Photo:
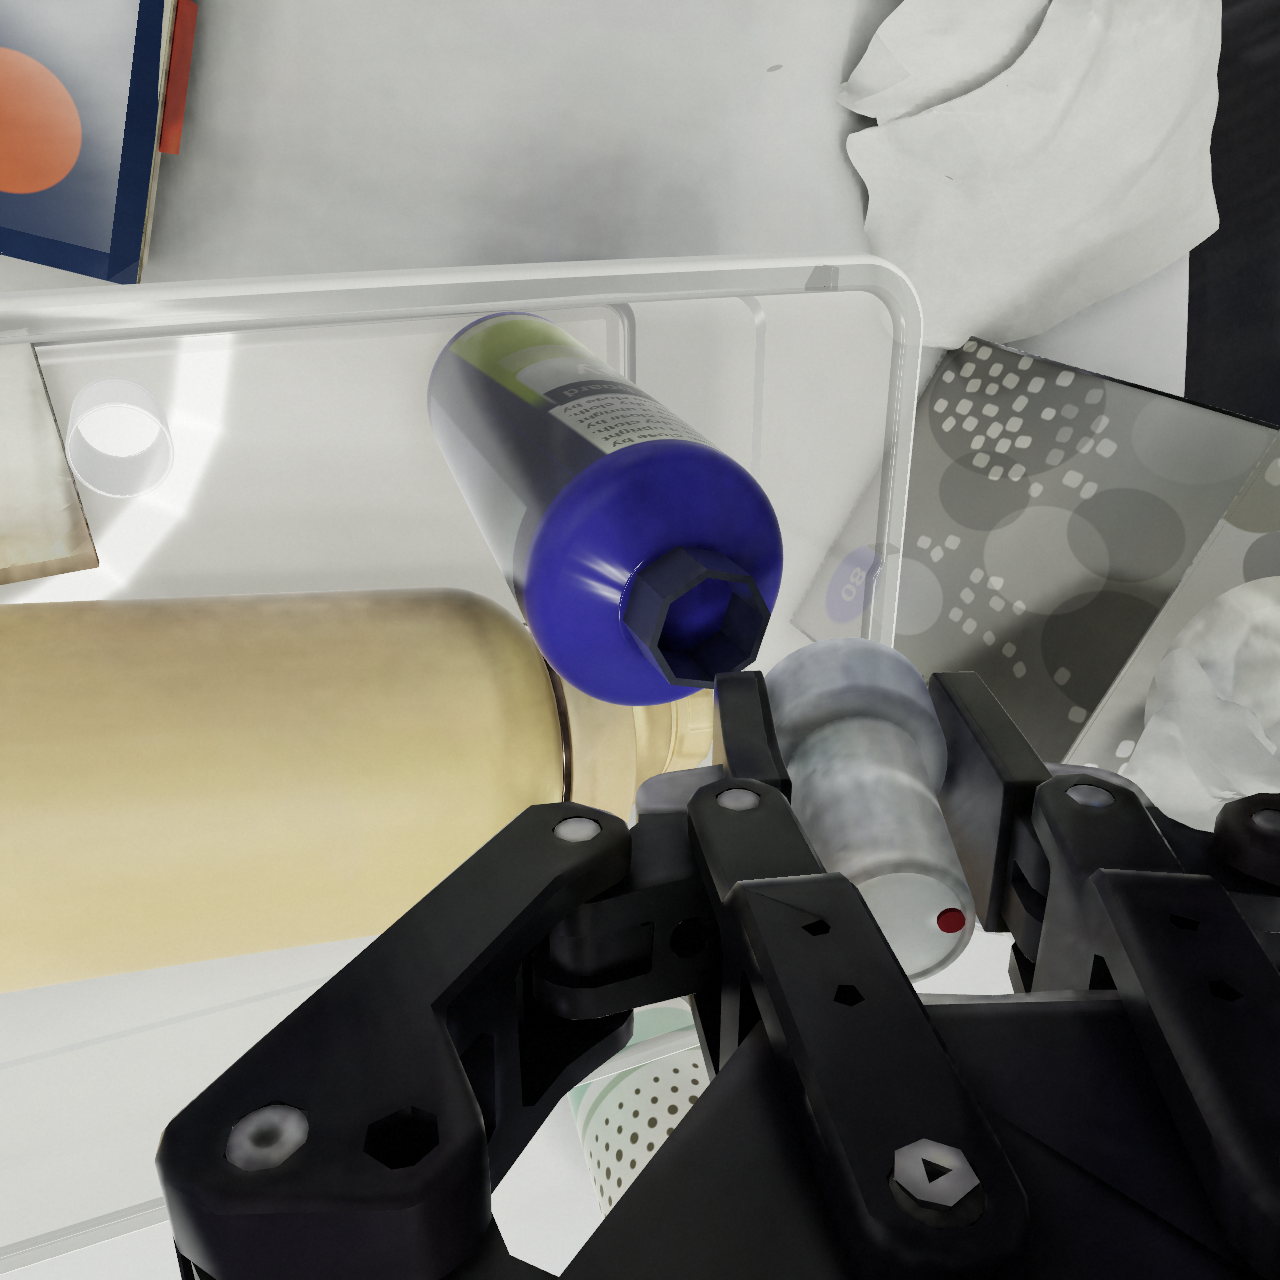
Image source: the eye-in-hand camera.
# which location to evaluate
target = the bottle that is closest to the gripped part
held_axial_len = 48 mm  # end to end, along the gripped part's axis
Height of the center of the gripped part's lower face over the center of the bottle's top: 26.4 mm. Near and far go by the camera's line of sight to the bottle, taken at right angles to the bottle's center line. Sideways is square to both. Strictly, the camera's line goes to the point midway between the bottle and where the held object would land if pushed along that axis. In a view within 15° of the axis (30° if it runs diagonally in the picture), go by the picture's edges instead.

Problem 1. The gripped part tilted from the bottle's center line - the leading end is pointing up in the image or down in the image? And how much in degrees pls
up, 16°
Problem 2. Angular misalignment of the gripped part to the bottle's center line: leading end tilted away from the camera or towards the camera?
away
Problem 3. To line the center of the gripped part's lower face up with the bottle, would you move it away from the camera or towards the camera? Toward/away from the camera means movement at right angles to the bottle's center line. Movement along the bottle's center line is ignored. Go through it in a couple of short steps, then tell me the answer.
Leading end at [838, 717], bottle at [711, 631]
Gap along the axis ≈ 26.4 mm
Pushed straight on, it lands at [758, 646]
Its miss has a component of 45.1 px away from the camera
Scale that way ≈ 4.66 px/mm
Offset = 45.1 / 4.66 = 9.7 mm
Final answer: towards
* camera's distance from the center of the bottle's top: 18.9 cm
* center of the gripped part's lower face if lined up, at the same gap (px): [788, 701]
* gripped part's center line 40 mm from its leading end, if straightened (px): [1009, 866]
